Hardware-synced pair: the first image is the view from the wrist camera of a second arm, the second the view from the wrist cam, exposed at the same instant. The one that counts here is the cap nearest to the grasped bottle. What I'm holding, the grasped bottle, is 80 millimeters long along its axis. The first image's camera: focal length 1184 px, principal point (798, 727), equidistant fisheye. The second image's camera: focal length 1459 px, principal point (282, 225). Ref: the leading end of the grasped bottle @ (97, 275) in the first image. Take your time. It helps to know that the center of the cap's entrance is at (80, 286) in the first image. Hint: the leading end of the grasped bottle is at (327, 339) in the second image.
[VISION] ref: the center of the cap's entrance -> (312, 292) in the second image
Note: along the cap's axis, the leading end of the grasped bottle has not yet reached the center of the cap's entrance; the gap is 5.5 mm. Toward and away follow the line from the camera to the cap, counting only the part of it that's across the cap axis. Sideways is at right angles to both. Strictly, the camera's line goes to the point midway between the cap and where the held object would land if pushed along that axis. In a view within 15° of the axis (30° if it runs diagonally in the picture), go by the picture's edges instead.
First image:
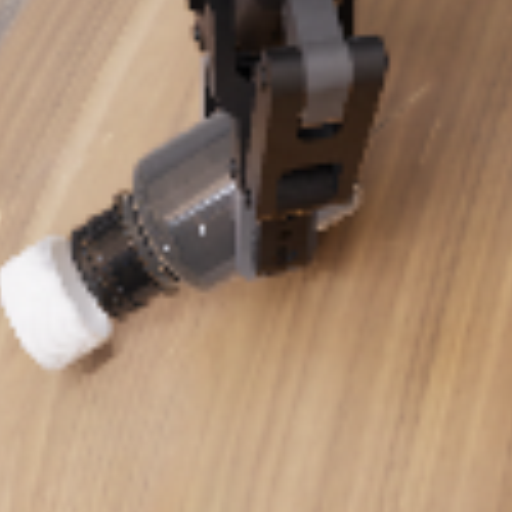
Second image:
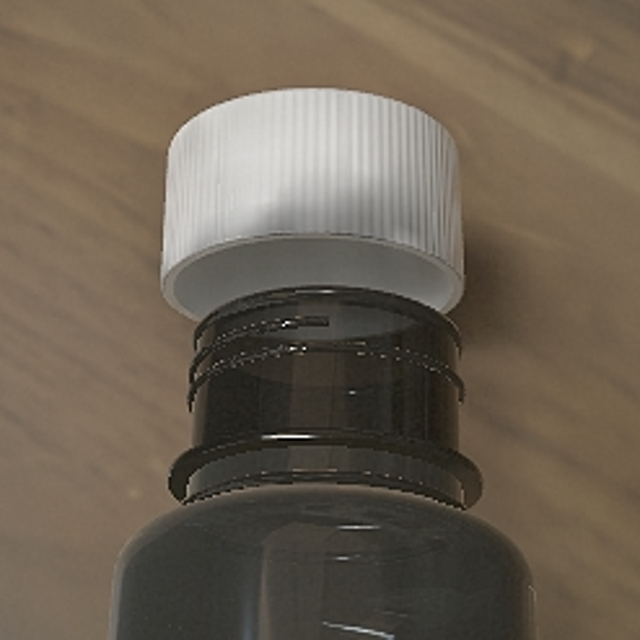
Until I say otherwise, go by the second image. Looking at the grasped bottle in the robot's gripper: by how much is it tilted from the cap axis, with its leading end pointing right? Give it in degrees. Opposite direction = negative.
+1

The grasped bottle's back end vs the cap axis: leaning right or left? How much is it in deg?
left, 1°

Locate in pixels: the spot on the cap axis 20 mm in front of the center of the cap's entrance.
(311, 453)

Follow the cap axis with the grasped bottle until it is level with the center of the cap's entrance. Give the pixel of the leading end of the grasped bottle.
(327, 296)

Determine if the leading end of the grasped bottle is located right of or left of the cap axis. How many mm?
right, 2 mm

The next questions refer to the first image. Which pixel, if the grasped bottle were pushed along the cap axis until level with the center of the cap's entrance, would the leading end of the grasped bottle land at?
(81, 285)

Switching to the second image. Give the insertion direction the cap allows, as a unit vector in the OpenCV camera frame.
[0.01, -0.91, 0.41]

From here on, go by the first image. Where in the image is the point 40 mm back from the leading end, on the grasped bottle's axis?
(210, 204)

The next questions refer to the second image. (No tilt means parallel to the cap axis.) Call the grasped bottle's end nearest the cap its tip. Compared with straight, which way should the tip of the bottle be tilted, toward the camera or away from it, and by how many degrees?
Toward the camera, 4°

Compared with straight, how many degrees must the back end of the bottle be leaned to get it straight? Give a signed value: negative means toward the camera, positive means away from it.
+4°

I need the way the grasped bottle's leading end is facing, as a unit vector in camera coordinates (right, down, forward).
[0.03, -0.88, 0.47]

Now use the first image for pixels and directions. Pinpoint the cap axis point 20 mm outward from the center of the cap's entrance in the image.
(137, 252)

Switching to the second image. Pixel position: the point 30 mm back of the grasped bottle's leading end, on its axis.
(323, 587)

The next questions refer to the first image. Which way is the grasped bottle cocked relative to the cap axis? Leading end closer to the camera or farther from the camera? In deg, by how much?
farther, 3°

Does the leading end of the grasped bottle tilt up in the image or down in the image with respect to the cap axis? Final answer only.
down

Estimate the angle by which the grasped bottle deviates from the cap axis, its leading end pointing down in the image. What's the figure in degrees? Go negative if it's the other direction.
+2
